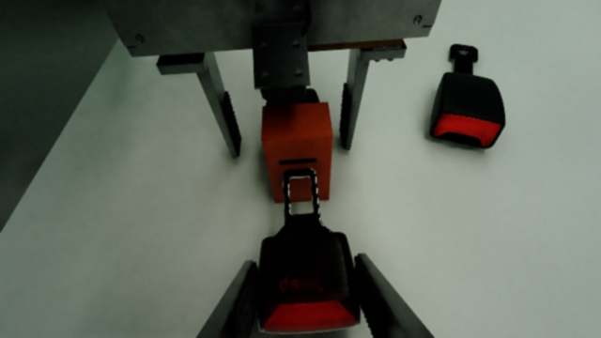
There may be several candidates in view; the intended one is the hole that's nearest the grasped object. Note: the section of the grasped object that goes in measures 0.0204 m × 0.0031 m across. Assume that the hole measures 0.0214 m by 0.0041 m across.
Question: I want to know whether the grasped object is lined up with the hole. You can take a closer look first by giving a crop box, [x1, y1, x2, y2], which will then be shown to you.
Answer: [200, 140, 390, 330]
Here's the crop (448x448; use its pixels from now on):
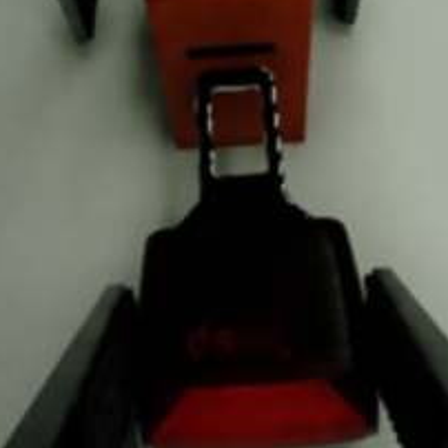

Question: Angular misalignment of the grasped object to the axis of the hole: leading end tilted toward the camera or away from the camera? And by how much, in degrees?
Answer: toward, 13 degrees

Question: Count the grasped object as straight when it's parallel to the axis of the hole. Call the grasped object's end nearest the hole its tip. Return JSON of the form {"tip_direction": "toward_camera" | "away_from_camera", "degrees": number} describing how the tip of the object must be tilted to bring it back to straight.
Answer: {"tip_direction": "away_from_camera", "degrees": 13}

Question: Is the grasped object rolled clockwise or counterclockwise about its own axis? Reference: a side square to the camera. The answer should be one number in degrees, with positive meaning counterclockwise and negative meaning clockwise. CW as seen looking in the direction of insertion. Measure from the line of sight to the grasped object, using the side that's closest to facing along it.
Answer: 0
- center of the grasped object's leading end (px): (234, 69)
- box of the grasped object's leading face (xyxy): [198, 65, 269, 74]
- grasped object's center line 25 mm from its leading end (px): (240, 163)
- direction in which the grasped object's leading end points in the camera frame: [-0.06, -0.91, 0.41]
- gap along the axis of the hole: 7.5 mm
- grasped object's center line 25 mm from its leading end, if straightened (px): (238, 153)
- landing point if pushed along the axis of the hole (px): (232, 47)
